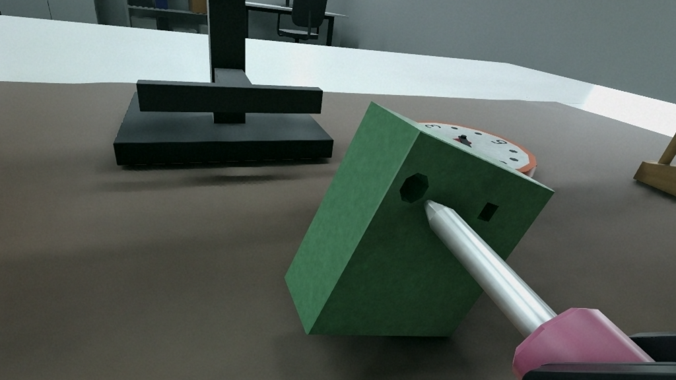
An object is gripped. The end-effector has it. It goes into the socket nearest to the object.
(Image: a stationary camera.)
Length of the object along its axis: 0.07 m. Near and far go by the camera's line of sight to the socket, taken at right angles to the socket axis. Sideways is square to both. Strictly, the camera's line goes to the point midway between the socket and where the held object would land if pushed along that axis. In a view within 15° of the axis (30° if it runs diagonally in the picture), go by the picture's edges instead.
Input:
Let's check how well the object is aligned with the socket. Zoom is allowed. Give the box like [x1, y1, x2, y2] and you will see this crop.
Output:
[370, 170, 500, 300]
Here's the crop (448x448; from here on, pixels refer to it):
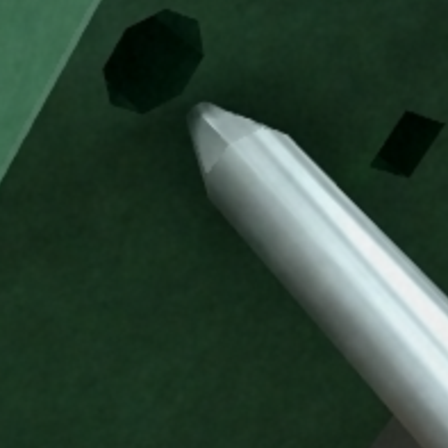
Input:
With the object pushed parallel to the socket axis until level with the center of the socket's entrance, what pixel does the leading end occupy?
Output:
(189, 105)
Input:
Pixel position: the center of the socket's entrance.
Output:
(154, 62)
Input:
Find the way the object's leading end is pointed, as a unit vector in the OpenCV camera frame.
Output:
[-0.37, -0.57, 0.73]
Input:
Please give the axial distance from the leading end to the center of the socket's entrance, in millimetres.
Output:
1.2 mm
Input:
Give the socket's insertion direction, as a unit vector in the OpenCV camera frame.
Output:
[-0.38, -0.47, 0.80]
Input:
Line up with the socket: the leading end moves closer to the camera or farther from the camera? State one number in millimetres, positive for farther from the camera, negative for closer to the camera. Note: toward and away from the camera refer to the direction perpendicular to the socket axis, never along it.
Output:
-6.2
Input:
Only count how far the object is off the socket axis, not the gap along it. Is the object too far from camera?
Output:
Yes
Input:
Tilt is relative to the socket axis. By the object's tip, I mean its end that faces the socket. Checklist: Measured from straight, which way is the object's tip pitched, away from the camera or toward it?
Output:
The tip is pitched 4° toward the camera.
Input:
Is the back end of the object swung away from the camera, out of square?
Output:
Yes
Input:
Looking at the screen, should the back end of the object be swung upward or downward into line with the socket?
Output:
upward
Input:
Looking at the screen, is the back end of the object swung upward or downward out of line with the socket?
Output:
downward
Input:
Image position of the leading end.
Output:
(197, 112)
